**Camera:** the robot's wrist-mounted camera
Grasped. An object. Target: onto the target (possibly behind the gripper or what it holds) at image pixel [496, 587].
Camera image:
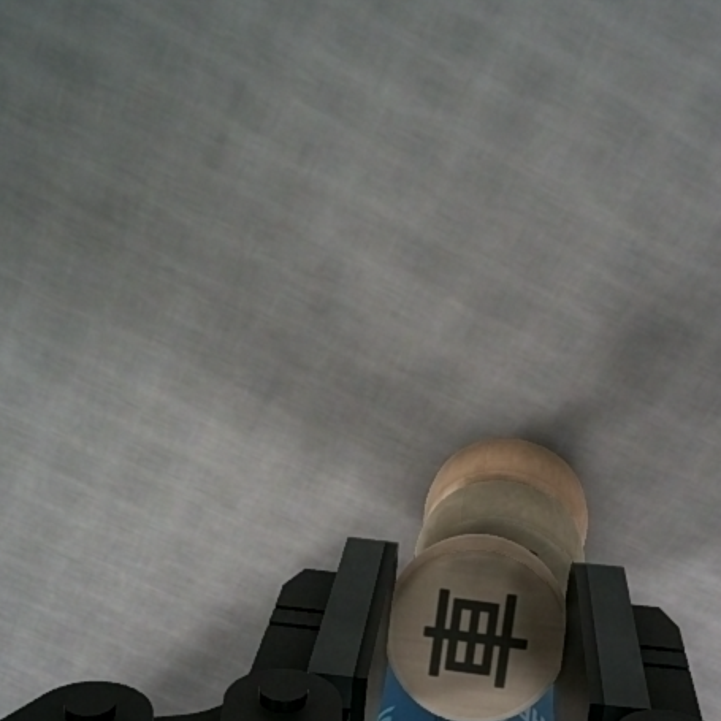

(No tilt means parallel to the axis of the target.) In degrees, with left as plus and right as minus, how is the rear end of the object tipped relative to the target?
-2°

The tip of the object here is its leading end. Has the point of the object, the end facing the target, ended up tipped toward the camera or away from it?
Away from it

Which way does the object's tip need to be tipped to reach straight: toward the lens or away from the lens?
Toward the lens, by 26°.

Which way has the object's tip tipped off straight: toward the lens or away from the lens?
Away from the lens, by 26°.

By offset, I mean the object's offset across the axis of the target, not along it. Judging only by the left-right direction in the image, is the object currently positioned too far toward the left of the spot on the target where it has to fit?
Yes

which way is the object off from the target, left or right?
left

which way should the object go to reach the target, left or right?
right
